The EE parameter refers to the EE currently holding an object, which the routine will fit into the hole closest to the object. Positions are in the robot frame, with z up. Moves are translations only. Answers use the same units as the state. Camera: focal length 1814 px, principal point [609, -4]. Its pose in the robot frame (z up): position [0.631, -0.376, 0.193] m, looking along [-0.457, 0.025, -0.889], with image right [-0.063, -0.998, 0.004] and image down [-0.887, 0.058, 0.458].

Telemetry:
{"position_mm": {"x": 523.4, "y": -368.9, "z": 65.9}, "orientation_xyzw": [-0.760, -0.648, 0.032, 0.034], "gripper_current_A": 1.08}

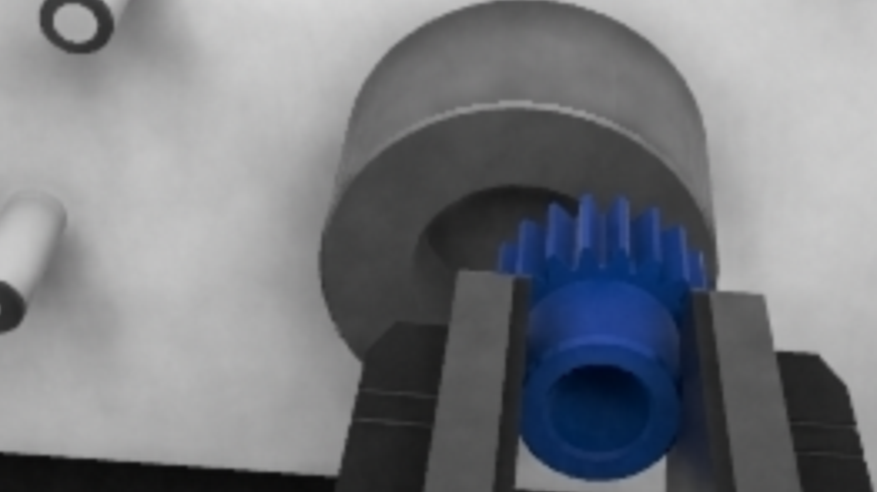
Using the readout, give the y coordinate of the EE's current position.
-368.9 mm
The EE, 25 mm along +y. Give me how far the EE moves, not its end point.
{"x": 0.0, "y": 25.0, "z": 0.0}
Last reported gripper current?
1.08 A
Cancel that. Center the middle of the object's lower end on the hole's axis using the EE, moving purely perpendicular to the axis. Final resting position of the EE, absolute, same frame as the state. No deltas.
{"x": 516.6, "y": -359.7, "z": 65.9}
